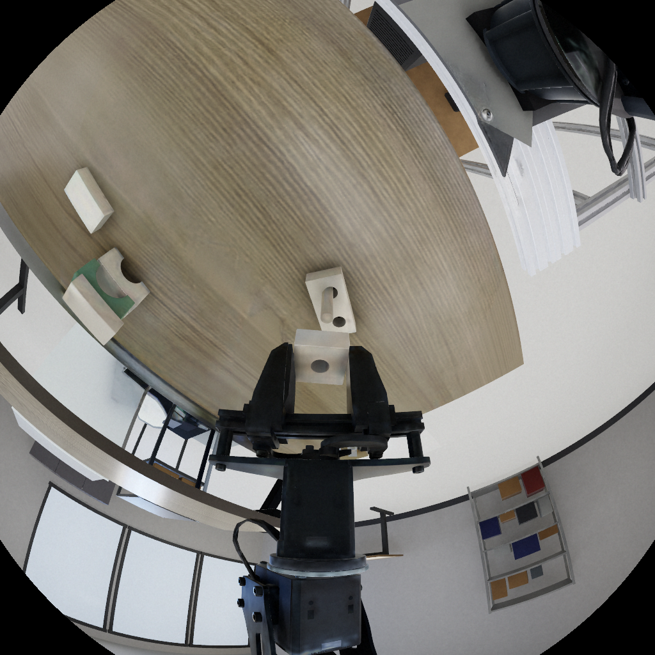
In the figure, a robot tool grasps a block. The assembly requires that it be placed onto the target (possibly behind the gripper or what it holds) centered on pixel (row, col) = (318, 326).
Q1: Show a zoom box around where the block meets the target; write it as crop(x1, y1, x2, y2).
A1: crop(270, 280, 370, 380)
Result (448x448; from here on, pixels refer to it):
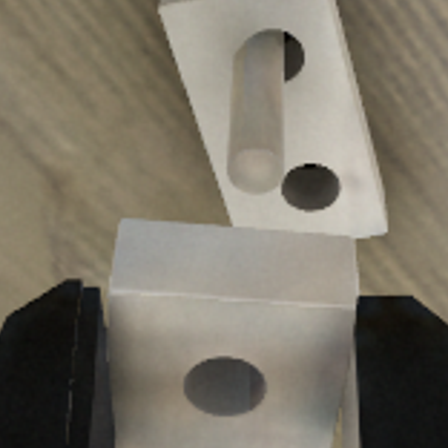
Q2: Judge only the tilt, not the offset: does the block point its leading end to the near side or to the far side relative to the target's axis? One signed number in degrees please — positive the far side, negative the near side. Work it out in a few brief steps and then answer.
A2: Leading end at (228, 310)
10 mm back along its center line: (226, 361)
If it were straight, that would be at (226, 363)
The difference has a component of 1.8 px to the near side
At about 5.48 px/mm, that's 1.8 / 5.48 = 0.3 mm
Its back end leans asin(0.3 / 10) = 2° that way, so its leading end points to the far side
Final answer: +2
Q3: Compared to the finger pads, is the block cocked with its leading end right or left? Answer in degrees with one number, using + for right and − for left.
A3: 0
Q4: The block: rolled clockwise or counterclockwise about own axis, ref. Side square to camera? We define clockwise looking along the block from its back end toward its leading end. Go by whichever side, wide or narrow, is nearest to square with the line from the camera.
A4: clockwise
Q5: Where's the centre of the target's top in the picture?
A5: (255, 172)
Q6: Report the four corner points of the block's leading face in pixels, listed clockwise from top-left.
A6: (119, 215), (354, 233), (325, 395), (114, 379)
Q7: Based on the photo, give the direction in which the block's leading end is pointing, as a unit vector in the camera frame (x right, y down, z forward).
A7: [0.00, -0.59, 0.81]
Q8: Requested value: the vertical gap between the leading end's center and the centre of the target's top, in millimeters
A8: 32.3
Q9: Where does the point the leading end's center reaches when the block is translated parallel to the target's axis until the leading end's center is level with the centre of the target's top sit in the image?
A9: (235, 171)
